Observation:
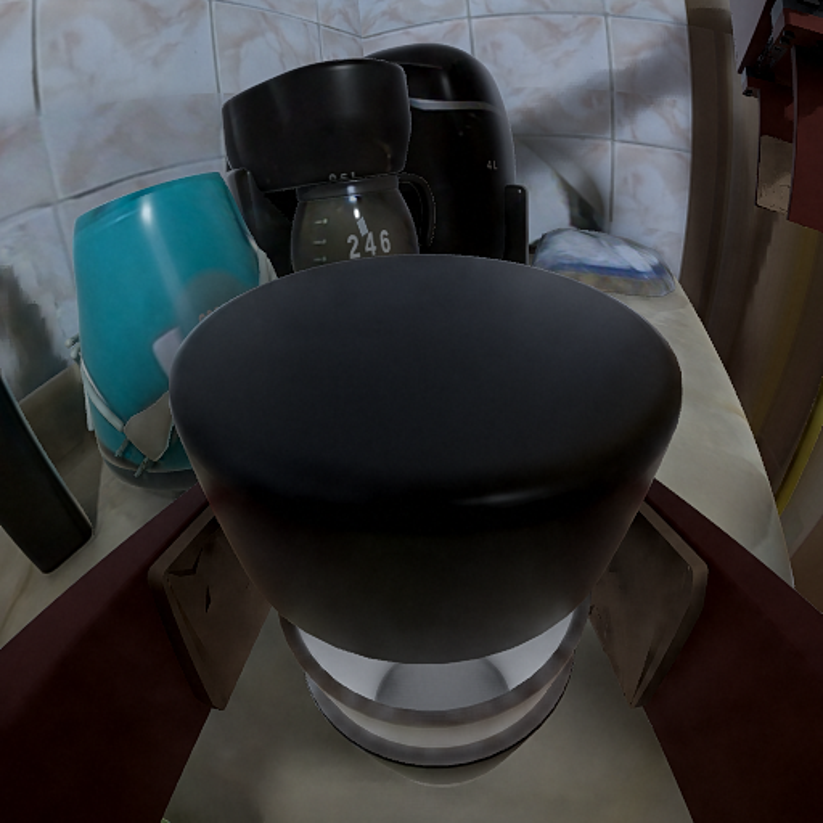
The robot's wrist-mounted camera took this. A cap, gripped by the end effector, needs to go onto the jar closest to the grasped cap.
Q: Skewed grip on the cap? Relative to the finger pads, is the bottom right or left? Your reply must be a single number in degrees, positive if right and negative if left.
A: -0.6
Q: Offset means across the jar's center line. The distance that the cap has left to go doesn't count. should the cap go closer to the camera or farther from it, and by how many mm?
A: closer to the camera, 8.3 mm
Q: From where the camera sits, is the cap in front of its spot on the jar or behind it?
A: behind
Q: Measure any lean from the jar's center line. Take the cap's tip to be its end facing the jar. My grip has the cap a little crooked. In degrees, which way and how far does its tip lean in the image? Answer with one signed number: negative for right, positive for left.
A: 3.7°
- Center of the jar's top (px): (432, 565)
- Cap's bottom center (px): (424, 476)
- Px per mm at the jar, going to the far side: 6.3
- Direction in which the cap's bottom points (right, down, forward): [0.01, 0.82, 0.58]
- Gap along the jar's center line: 8.2 mm
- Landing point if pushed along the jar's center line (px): (428, 517)
